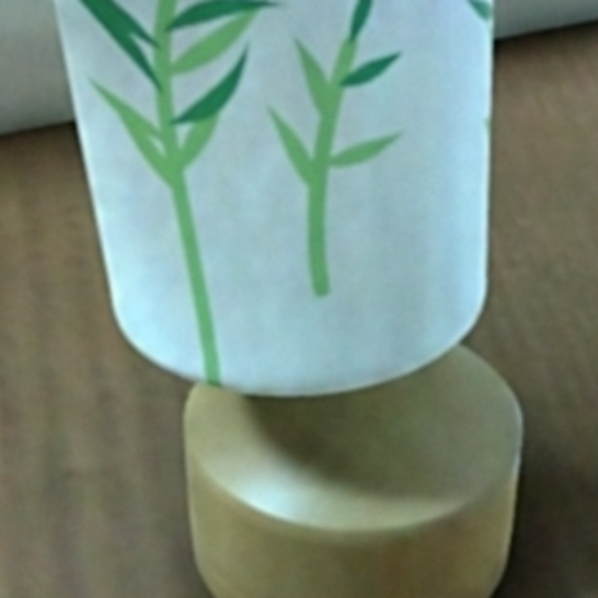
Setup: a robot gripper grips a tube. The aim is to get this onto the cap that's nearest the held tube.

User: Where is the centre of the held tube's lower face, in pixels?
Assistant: x=301, y=299
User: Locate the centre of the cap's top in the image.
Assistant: x=354, y=416
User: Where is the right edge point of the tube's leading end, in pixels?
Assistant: x=484, y=293
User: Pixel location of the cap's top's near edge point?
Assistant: x=354, y=530
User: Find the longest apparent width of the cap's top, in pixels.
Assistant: 340 px
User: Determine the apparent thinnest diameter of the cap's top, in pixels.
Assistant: 213 px
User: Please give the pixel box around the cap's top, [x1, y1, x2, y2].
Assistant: [183, 315, 523, 528]
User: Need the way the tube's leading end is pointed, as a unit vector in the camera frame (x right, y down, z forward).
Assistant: [-0.01, 0.78, 0.62]
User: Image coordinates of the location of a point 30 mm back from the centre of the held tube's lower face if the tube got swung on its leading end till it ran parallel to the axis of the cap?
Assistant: x=301, y=101
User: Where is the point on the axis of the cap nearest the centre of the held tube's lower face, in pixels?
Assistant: x=356, y=290
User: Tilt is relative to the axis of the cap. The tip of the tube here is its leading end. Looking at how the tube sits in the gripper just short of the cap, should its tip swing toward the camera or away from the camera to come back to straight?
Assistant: Its tip should swing 5° away from the camera.
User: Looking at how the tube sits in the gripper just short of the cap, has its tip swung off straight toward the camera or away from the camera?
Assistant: Its tip has swung 5° toward the camera.
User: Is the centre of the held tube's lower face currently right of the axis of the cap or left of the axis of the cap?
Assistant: Left
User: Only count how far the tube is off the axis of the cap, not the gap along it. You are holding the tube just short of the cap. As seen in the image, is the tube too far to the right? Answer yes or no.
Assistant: No
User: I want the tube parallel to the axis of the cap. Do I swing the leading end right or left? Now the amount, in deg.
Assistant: Left, 3°
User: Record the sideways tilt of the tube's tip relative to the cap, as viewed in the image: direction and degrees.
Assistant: Right, 3°
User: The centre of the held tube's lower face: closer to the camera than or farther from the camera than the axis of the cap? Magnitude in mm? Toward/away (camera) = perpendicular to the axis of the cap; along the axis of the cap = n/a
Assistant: Closer, 2 mm
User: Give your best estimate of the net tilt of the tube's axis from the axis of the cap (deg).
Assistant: 6°
